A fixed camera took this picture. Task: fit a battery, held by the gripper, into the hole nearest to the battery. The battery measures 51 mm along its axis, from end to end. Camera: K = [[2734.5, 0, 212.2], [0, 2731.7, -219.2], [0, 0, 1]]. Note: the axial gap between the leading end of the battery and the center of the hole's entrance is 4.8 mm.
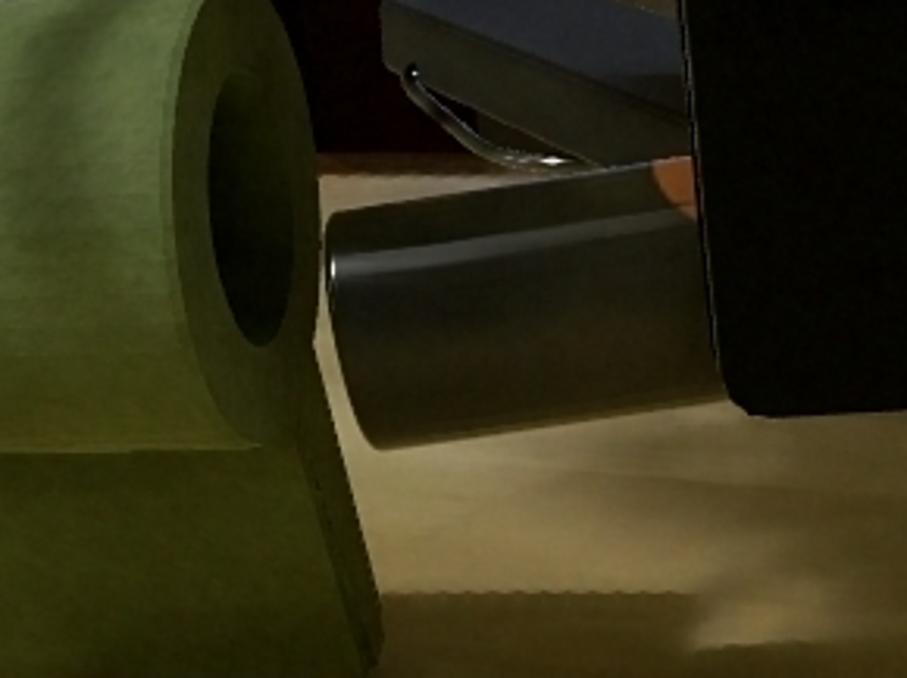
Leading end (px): x=340, y=334
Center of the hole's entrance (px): x=252, y=206
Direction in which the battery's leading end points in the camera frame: [-0.96, 0.21, 0.17]
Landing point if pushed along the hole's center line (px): x=262, y=337
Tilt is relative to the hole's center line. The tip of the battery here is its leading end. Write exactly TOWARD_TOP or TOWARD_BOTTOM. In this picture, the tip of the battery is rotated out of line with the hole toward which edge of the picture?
TOWARD_BOTTOM
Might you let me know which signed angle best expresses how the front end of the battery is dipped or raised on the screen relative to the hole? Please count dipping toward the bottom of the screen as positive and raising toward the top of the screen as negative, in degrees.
+8°
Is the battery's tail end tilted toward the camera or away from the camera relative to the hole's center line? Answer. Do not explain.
Away
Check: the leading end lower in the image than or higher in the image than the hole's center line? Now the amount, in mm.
Lower, 7.7 mm
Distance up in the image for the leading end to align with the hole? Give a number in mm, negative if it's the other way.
+7.7
